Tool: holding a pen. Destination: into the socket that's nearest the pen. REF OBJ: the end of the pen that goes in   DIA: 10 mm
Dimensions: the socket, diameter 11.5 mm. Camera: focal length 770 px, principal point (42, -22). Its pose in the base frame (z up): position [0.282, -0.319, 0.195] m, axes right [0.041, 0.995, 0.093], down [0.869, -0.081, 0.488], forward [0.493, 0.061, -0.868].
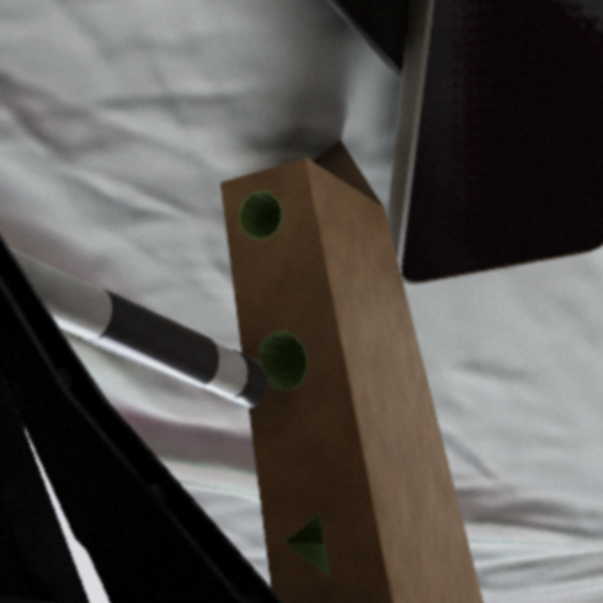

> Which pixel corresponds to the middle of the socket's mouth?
(282, 360)

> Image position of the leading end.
(251, 383)

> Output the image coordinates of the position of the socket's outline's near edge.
(306, 366)

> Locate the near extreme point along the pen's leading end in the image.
(270, 389)

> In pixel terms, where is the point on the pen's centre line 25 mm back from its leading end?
(173, 349)

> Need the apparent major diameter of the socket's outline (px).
56

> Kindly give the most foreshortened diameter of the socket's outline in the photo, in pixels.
46

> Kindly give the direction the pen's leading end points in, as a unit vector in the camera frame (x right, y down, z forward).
[0.75, 0.51, 0.43]

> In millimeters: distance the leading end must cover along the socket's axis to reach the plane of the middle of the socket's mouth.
11.4 mm

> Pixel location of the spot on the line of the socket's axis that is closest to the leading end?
(256, 352)

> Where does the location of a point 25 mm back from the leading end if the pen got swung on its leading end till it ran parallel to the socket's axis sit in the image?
(185, 366)

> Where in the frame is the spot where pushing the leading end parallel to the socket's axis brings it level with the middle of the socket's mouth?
(278, 390)

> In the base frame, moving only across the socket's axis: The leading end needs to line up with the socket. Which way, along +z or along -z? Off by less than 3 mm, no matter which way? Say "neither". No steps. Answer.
-z

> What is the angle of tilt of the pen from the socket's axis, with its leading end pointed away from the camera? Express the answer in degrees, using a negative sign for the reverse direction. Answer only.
-8.8

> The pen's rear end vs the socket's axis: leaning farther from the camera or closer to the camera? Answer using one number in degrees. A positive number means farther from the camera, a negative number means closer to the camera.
+8.8

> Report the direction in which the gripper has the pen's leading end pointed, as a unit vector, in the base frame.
[0.68, 0.73, -0.06]

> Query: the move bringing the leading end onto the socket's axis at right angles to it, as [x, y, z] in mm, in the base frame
[-3.7, 2.3, -4.5]

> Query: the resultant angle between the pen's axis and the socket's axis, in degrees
10.4
